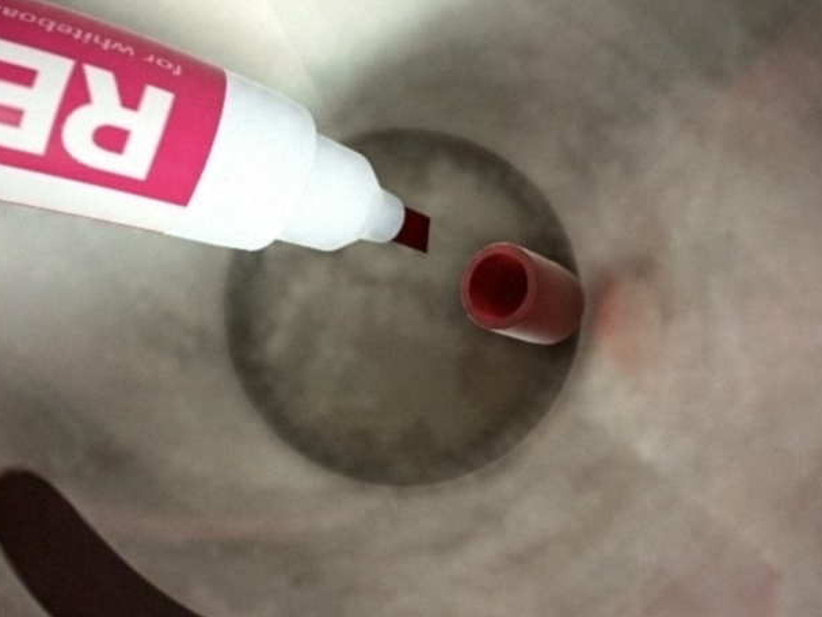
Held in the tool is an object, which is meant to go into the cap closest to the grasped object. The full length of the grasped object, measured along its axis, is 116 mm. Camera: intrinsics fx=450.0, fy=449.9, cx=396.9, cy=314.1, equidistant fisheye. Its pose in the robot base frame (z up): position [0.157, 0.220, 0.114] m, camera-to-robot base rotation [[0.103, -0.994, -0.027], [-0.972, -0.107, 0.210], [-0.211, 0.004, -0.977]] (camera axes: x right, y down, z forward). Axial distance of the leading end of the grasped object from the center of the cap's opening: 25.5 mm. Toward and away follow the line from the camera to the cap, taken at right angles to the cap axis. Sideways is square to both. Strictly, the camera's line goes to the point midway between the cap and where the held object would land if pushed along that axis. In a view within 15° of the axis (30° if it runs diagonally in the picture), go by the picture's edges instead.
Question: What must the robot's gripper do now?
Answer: Swing the object's tail end 2° closer to the camera, pivoting on its leading end. Move the object 0.003 m down in the image. Then guide it straight in.
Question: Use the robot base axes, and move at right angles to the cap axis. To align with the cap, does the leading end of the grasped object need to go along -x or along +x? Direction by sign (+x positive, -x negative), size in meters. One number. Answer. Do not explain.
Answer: -0.002
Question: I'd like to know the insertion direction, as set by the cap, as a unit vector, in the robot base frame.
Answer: [-0.07, -0.48, -0.87]
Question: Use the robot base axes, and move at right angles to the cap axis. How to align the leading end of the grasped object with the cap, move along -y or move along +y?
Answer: +y
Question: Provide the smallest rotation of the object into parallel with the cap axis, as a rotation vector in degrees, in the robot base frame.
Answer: [2, 0, 0]
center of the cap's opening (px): (497, 285)
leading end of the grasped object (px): (422, 238)
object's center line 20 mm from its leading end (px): (303, 194)
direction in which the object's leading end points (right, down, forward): [0.67, 0.12, 0.73]
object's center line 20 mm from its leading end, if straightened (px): (307, 193)
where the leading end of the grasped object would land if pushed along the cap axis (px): (506, 273)
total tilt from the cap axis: 2°
